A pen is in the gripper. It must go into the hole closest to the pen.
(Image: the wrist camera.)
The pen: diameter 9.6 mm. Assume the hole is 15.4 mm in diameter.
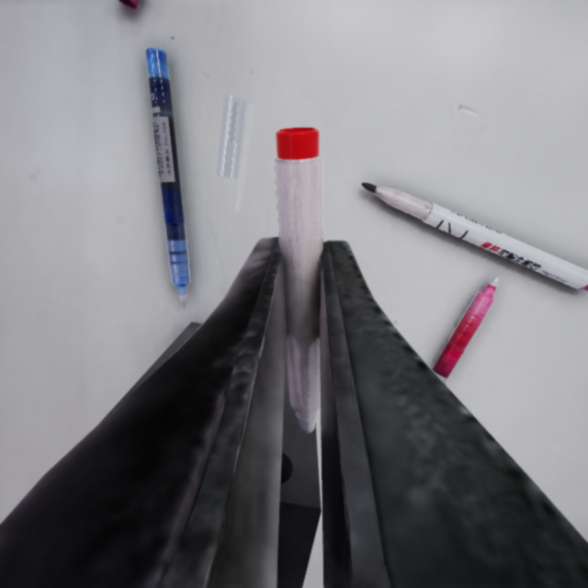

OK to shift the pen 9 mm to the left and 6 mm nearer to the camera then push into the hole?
Not yet. Tilt the pen's tail end 10° to the right and 18° further from the camera, pivoting on its leading end. Then make that move, and push it straight in.
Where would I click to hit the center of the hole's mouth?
(268, 465)
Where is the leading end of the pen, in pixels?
(307, 429)
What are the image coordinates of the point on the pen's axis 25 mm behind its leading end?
(305, 369)
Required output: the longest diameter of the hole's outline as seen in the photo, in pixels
51 px
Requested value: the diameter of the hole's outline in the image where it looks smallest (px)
38 px
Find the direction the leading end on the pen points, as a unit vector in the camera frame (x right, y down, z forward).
[0.04, 0.85, 0.52]
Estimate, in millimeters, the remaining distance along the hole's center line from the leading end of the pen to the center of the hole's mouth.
11 mm
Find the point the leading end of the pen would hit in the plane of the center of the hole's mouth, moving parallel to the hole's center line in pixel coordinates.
(300, 459)
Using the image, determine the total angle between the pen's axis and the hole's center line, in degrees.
20°
